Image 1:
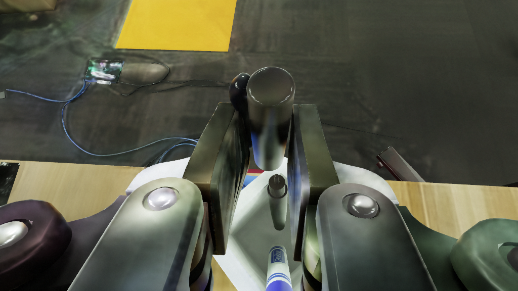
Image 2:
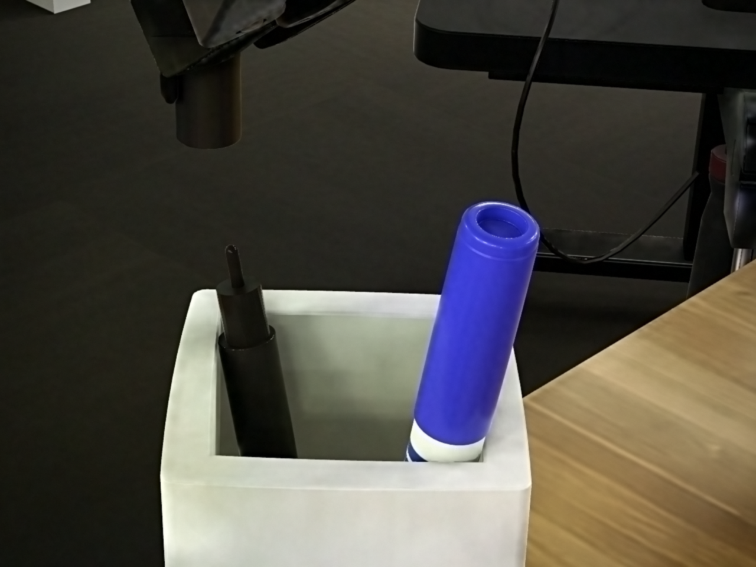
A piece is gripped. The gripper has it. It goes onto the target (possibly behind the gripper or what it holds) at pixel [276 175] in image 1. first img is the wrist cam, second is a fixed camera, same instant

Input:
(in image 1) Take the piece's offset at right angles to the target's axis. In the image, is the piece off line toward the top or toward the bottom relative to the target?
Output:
Toward the top
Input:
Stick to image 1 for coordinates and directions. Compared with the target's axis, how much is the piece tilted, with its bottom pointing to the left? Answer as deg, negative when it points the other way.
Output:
+1
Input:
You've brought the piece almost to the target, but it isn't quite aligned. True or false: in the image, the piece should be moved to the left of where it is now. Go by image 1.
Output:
False
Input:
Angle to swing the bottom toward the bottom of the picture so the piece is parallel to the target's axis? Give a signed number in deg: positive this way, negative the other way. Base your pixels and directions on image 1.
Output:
-1
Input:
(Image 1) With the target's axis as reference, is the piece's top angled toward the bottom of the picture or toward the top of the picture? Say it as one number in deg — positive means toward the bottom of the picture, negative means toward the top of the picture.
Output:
-1
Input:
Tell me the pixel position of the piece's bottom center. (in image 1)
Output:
[268, 157]
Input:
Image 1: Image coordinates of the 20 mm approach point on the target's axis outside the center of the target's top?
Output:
[277, 164]
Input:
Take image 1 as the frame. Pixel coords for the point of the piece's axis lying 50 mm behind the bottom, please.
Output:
[270, 88]
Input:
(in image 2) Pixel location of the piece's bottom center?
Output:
[208, 136]
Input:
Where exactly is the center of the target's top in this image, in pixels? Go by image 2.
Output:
[231, 246]
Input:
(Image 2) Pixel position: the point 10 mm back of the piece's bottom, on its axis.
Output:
[207, 87]
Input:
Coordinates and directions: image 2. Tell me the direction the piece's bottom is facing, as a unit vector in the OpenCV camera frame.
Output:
[-0.03, 0.88, 0.48]
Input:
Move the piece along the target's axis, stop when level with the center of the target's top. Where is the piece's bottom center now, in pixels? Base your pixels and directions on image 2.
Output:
[211, 249]
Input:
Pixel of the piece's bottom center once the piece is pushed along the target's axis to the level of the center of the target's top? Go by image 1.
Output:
[269, 172]
